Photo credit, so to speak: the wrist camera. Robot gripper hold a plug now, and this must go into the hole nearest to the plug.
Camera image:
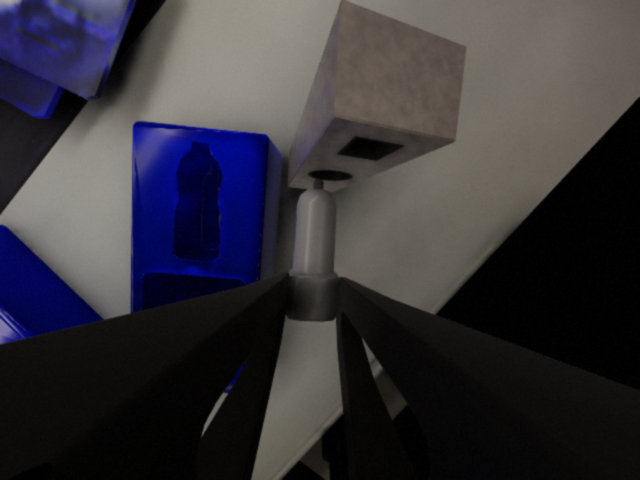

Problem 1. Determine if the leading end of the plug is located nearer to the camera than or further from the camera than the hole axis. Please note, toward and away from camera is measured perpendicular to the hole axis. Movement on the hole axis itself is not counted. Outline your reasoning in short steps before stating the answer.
Leading end at (318, 178), hole at (330, 175)
Gap along the axis ≈ 3.4 mm
Pushed straight in, it lands at (319, 171)
Its miss has a component of 3.9 px nearer to the camera
Scale that way ≈ 0.52 px/mm
Offset = 3.9 / 0.52 = 7.5 mm
Answer: Nearer
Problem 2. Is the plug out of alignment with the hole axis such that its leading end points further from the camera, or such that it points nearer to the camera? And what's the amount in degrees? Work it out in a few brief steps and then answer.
Leading end at (318, 178)
50 mm back along its center line: (312, 288)
If it were straight, that would be at (311, 285)
The difference has a component of 3.5 px nearer to the camera
At about 0.69 px/mm, that's 3.5 / 0.69 = 5.1 mm
Its rear end leans asin(5.1 / 50) = 6° that way, so its leading end points further from the camera
Answer: Further, 6°
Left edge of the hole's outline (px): (310, 174)
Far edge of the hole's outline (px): (329, 180)
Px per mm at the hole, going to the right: 2.0
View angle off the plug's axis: 72°
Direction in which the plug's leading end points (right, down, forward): [0.06, -1.00, 0.02]
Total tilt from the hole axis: 6°
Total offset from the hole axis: 9.2 mm
